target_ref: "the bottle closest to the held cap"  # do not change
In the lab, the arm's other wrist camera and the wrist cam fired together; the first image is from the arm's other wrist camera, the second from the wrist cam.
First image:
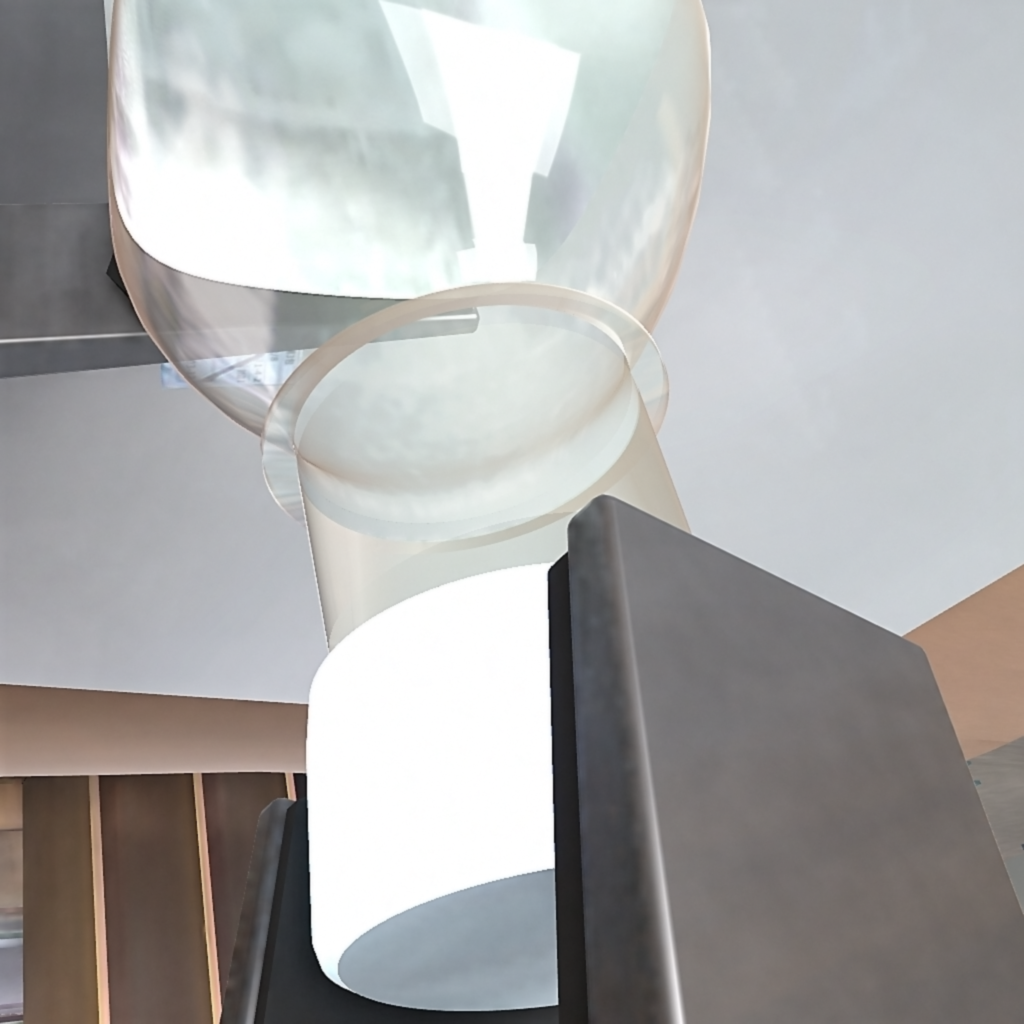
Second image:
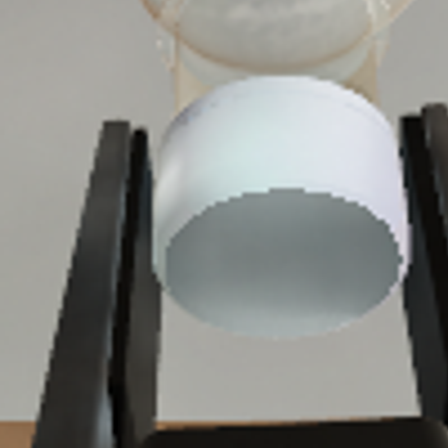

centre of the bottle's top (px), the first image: (519, 620)
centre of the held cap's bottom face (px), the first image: (537, 691)
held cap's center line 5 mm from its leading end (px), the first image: (546, 746)
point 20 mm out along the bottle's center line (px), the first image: (580, 848)
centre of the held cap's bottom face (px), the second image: (277, 164)
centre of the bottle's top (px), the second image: (276, 130)
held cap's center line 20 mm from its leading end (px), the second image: (282, 266)
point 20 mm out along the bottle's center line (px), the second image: (280, 238)
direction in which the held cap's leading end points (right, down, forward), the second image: [-0.03, -0.71, 0.70]
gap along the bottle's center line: 6.7 mm
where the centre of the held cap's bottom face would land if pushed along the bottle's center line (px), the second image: (276, 130)
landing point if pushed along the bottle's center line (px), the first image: (518, 620)
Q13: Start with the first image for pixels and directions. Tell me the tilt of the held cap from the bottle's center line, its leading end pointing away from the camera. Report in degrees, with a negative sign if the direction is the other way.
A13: 6
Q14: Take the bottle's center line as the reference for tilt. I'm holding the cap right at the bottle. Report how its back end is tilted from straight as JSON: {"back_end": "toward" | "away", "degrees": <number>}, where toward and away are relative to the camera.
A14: {"back_end": "toward", "degrees": 6}
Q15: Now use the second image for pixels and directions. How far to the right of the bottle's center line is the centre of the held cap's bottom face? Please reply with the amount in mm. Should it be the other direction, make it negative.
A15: 0.0
